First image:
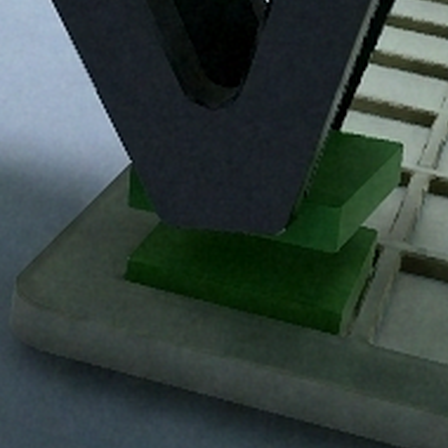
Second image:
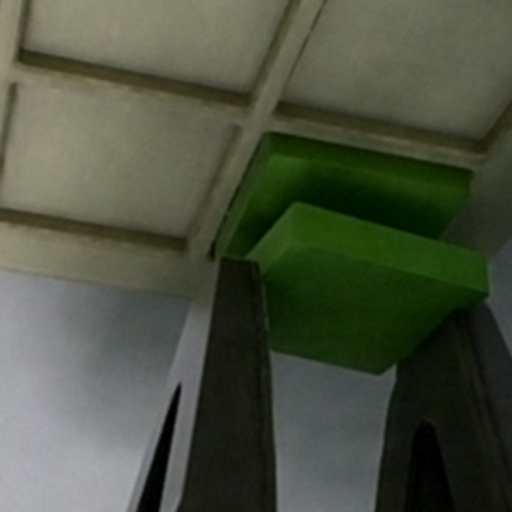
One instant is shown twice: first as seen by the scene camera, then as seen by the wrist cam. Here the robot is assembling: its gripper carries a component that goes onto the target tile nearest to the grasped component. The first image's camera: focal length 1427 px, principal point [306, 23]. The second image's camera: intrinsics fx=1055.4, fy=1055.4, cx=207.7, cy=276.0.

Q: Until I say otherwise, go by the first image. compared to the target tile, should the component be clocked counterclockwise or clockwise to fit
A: counterclockwise
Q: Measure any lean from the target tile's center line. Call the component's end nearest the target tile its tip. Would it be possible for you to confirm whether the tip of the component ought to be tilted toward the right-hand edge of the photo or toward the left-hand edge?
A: It ought to be tilted toward the left-hand edge.
